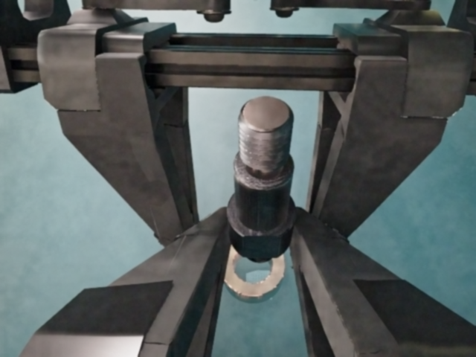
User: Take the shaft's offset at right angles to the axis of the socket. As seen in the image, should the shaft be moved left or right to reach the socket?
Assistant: Left

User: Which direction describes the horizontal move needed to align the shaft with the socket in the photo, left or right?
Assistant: Left

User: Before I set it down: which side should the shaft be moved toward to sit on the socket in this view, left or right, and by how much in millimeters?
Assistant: Left, 2 millimeters

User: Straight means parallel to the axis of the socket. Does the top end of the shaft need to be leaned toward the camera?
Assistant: Yes

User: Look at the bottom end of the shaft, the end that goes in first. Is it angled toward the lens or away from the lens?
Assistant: toward

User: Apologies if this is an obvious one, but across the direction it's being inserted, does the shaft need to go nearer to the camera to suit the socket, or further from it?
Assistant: further

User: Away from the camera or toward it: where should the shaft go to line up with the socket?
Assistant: Away from it
